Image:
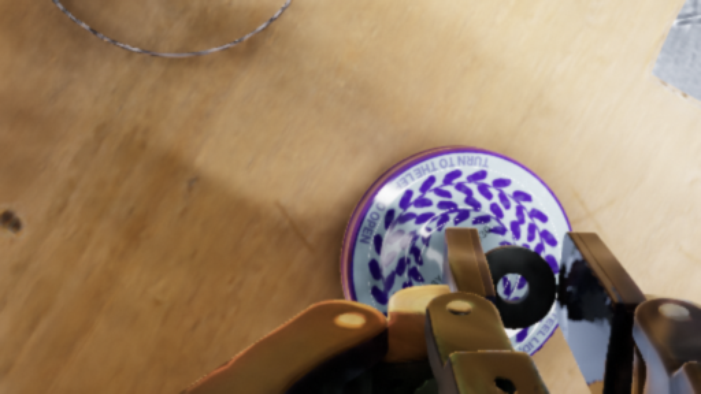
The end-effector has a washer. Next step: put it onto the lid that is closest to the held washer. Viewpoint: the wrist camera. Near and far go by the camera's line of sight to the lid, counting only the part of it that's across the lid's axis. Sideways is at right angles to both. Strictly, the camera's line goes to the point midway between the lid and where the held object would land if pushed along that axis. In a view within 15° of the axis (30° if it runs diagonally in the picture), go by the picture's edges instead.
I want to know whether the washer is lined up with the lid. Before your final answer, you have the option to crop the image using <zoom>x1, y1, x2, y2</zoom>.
<zoom>330, 84, 640, 394</zoom>
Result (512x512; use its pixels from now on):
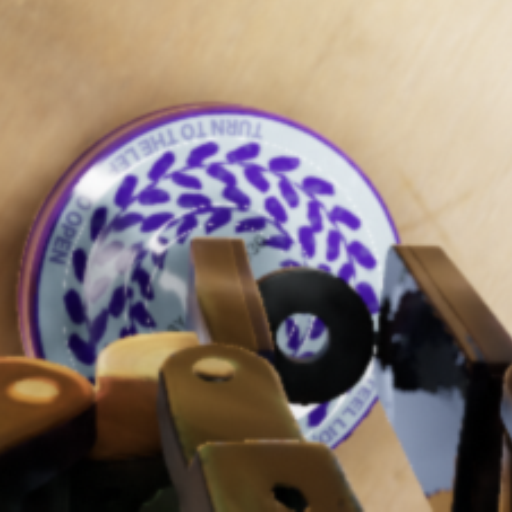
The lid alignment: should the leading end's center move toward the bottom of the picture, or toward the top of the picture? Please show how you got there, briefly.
Leading end at (300, 333), lid at (220, 300)
Gap along the axis ≈ 34.5 mm
Pushed straight on, it lands at (225, 297)
Its miss has a component of 4.1 px toward the top of the picture
Scale that way ≈ 5.99 px/mm
Offset = 4.1 / 5.99 = 0.7 mm
So: Down
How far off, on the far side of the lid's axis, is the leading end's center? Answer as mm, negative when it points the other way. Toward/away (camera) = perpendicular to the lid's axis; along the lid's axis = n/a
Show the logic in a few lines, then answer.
Leading end at (300, 333), lid at (220, 300)
Gap along the axis ≈ 34.5 mm
Pushed straight on, it lands at (225, 297)
Its miss has a component of 3.3 px to the far side
Scale that way ≈ 5.76 px/mm
Offset = 3.3 / 5.76 = 0.6 mm
So: +0.6
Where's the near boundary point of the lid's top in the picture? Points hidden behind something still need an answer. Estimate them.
(86, 235)
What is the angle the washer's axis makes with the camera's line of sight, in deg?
19°
